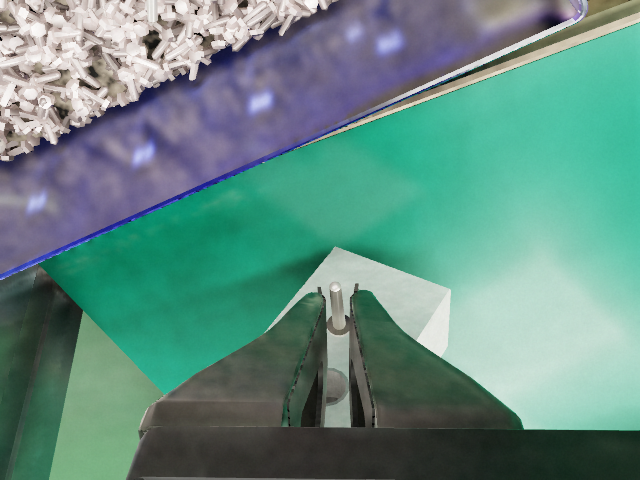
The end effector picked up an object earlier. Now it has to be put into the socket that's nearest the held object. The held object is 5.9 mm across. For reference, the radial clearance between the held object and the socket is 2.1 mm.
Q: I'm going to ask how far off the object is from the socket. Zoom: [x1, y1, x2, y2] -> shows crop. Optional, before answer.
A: [230, 200, 450, 420]
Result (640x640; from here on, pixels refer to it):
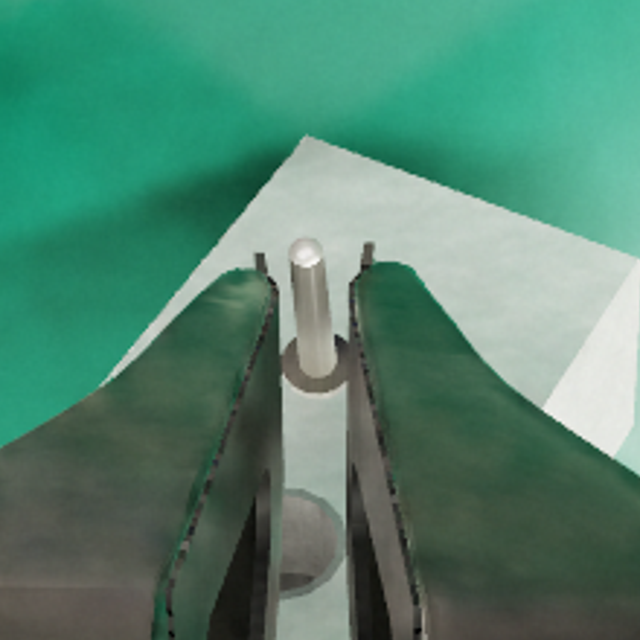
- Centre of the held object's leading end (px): (319, 375)
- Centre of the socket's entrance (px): (279, 542)
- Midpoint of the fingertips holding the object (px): (315, 332)
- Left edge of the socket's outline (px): (221, 549)
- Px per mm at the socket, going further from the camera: 9.4
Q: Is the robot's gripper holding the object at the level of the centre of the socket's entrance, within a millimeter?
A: No
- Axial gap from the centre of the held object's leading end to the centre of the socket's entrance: 22.5 mm
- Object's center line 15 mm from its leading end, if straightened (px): (307, 250)
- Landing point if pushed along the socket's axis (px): (335, 537)
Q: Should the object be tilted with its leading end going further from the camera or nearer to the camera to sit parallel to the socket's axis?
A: Nearer
